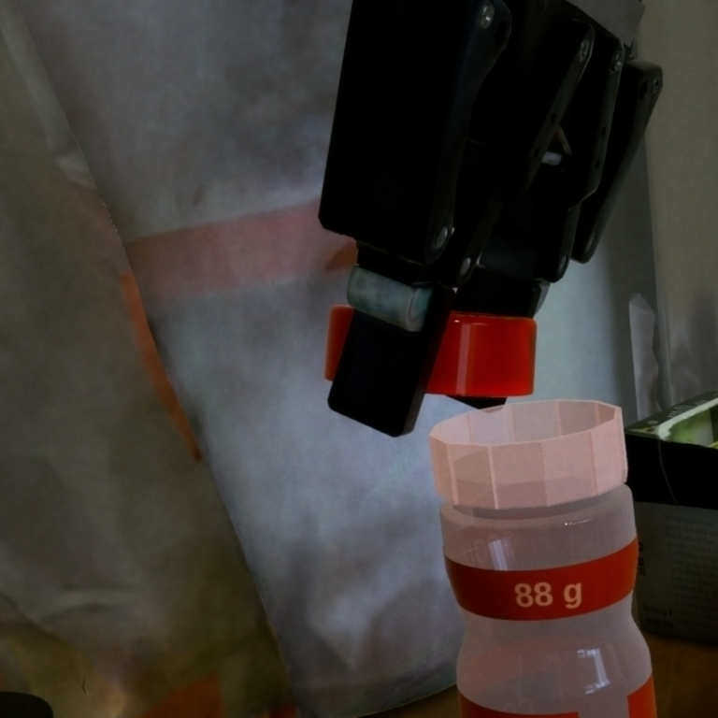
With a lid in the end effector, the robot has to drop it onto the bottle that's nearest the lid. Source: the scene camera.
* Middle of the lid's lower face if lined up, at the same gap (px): (520, 384)
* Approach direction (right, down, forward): [0.14, 0.98, 0.15]
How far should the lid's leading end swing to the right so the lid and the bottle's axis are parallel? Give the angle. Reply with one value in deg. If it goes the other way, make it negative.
+11
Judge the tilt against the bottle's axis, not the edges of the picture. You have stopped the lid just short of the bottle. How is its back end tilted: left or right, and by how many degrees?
Right, 11°
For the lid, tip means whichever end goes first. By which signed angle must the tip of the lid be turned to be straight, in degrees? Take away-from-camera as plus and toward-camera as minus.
+6°
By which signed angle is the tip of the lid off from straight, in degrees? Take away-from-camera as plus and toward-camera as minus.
-6°
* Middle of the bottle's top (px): (524, 421)
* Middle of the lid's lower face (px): (428, 385)
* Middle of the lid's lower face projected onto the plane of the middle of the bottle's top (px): (432, 421)
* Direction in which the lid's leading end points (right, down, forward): [-0.07, 1.00, 0.05]
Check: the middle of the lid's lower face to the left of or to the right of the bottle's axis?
Left
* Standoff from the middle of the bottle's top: 9.5 mm
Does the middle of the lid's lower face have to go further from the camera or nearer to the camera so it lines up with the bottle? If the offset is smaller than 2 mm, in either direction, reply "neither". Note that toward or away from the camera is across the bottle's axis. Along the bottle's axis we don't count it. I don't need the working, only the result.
Nearer
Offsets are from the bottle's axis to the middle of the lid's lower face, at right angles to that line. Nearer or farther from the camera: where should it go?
nearer
